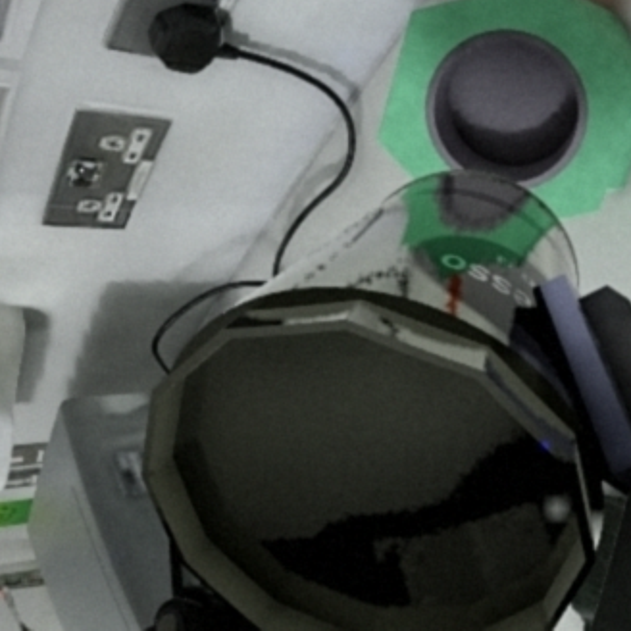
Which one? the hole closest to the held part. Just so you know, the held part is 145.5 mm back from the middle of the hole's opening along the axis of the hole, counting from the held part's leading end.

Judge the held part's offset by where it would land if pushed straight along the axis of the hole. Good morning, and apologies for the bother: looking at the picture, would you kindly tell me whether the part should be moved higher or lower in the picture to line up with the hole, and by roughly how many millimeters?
Higher, by 34.0 mm
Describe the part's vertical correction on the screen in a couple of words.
Move it up
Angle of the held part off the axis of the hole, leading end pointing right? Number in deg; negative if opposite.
-3
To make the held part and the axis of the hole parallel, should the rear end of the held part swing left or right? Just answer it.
left
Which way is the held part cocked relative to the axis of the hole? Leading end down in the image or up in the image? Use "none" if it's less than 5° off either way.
down
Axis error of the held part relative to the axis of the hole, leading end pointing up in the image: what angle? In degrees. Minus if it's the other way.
-6
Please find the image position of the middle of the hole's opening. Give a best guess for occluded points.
x=505, y=112
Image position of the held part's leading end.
x=464, y=280
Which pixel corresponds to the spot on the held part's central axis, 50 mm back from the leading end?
x=439, y=336
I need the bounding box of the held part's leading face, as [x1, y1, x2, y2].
[355, 169, 578, 380]
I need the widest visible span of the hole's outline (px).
146 px
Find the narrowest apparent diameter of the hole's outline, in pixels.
142 px
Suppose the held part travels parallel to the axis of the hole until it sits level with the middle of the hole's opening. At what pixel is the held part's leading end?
x=513, y=174
